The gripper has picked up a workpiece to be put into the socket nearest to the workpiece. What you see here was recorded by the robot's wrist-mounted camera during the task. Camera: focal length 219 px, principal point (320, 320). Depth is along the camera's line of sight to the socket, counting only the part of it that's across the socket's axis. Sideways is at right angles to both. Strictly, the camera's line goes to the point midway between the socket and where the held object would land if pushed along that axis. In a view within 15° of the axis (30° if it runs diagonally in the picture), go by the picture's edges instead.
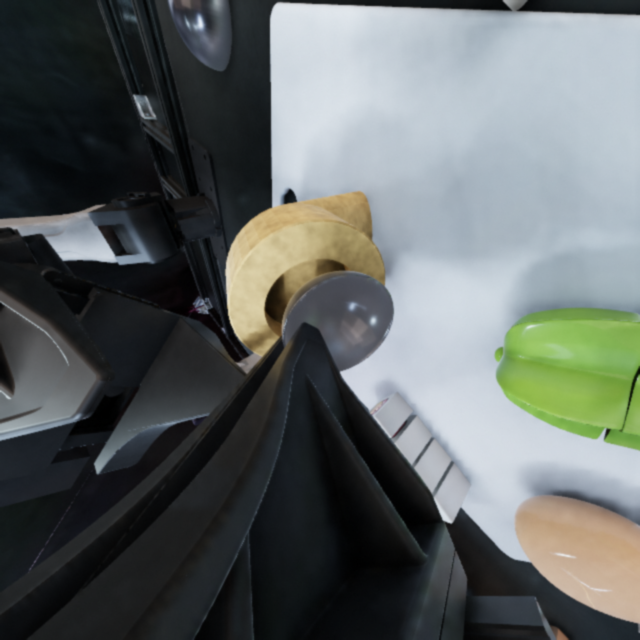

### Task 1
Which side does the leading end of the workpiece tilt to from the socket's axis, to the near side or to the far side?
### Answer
far side

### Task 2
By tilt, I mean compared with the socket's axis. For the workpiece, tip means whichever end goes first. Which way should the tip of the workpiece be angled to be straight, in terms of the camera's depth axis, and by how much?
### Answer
Toward the camera, 5°
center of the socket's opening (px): (315, 305)
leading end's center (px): (322, 302)
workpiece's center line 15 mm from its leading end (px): (332, 317)
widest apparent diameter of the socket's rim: 100 px
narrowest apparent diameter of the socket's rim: 78 px
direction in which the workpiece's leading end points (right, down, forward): [-0.31, -0.53, 0.79]
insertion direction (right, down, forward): [-0.34, -0.58, 0.74]
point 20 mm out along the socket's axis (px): (329, 328)
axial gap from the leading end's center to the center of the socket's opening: 0.7 mm
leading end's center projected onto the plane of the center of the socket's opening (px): (322, 302)
